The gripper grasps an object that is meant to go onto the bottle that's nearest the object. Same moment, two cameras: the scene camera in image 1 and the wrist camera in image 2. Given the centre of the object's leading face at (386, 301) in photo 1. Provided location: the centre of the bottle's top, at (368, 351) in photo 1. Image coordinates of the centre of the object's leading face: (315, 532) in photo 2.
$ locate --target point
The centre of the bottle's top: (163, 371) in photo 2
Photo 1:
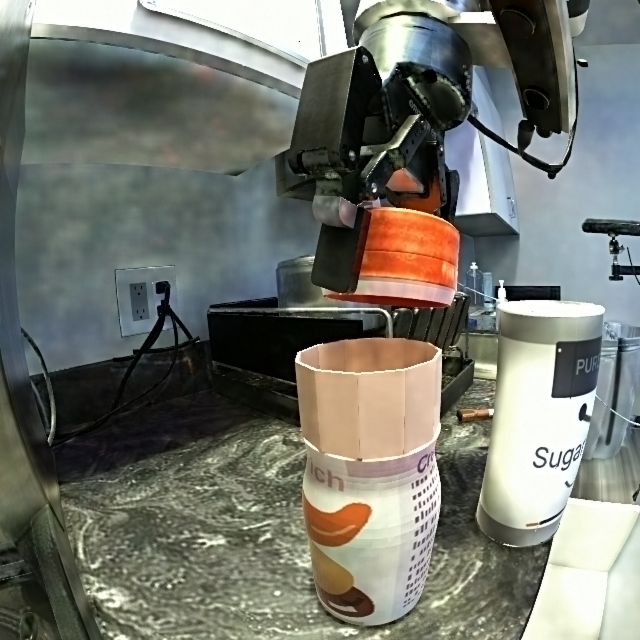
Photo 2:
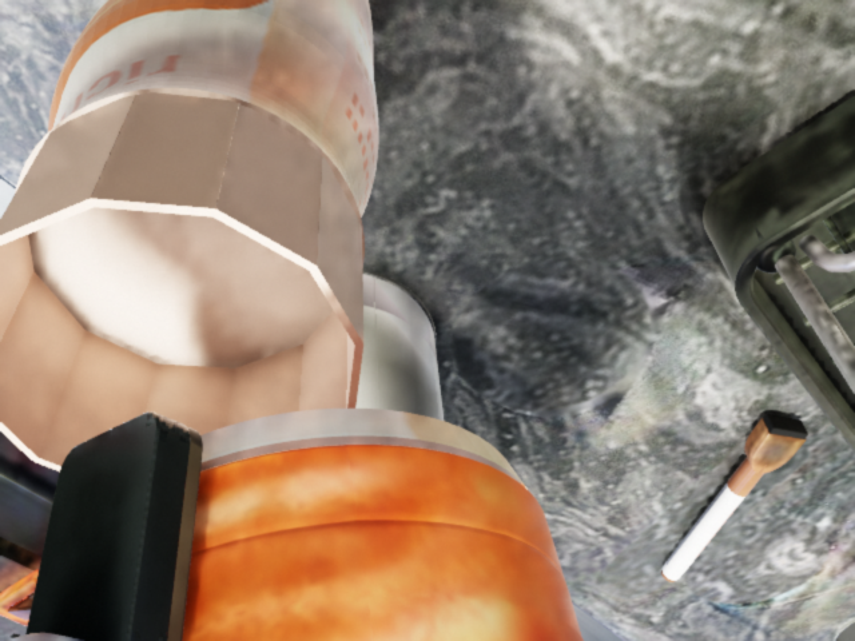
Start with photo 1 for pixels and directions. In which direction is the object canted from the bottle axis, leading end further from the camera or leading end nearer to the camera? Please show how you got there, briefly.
If it were straight, the object would be seen about 85° from end-on
It's seen about 94° from end-on
Its back end leans 94 - 85 = 9° further from the camera, so its leading end points nearer to the camera
=> nearer
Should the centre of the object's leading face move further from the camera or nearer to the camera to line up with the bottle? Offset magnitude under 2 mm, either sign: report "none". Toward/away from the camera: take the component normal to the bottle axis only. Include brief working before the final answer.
Photo 1: leading end at (386, 301), bottle at (368, 351)
Photo 2: leading end at (315, 532), bottle at (163, 371)
Let g be the gap along the axis, d the offset away from photo 1's camera, and s the offset to the right in photo 1
s ≈ 9.7 mm
In photo 1 it looks 25.4 mm out along the axis: 0.97 g + 0.23 d - 0.01 s = 25.4
In photo 2 it looks 28.4 mm across the axis (right is positive): 1.0 d + 0.04 s = 28.4
Solving: g = 19.6 mm, d = 28.0 mm
=> nearer
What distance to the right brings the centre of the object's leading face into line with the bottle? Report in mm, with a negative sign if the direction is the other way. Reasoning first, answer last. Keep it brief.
Leading end at (386, 301), bottle at (368, 351)
Gap along the axis ≈ 19.5 mm
Pushed straight on, it lands at (388, 338)
Its miss has a component of 20.0 px to the right
Scale that way ≈ 2.07 px/mm
Offset = 20.0 / 2.07 = 9.7 mm
=> -9.7
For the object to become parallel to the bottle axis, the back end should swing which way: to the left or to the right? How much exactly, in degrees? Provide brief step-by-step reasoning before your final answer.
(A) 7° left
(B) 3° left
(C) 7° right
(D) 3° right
Leading end at (386, 301)
30 mm back along its center line: (390, 244)
If it were straight, that would be at (383, 243)
The difference has a component of 7.3 px to the right
At about 1.91 px/mm, that's 7.3 / 1.91 = 3.8 mm
Its back end leans asin(3.8 / 30) = 7° that way, so its leading end points to the left
=> A
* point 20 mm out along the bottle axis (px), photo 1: (366, 306)
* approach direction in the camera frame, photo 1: [0.07, 0.99, 0.13]
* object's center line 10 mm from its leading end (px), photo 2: (320, 591)
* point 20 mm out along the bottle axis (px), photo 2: (140, 465)
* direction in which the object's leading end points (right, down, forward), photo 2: [-0.16, -0.74, 0.65]
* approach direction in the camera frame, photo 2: [-0.07, -0.63, 0.77]
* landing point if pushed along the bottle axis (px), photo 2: (319, 441)
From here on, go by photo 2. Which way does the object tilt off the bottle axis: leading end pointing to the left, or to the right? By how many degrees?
left, 8°
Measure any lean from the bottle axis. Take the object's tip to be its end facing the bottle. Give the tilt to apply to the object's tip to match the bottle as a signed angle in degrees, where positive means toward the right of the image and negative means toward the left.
+8°
